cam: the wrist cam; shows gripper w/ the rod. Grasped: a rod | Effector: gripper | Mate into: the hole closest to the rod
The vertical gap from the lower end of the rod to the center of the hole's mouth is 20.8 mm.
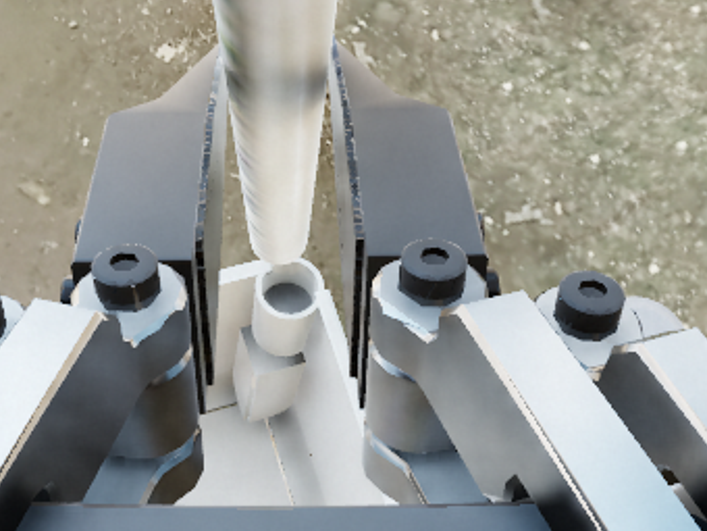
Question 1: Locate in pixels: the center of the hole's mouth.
[289, 287]
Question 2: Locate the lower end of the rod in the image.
[278, 237]
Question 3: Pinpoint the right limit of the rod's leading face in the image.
[307, 241]
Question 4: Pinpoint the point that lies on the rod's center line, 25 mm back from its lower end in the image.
[278, 215]
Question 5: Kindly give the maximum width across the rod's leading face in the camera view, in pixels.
58
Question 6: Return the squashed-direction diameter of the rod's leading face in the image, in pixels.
56
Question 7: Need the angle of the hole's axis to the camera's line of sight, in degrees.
23
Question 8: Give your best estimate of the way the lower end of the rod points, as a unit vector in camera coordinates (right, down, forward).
[-0.01, 0.14, 0.99]
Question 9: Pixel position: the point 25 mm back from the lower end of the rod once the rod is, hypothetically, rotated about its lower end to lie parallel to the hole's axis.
[284, 190]
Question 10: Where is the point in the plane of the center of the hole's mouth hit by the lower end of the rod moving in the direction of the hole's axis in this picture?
[274, 270]
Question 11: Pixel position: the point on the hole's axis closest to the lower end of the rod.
[295, 255]
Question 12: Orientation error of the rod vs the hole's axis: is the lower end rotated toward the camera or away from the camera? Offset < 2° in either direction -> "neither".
Away
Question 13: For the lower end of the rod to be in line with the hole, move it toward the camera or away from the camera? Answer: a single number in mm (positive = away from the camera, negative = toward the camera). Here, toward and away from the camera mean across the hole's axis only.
-4
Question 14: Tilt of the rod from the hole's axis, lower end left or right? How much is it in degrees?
1° right
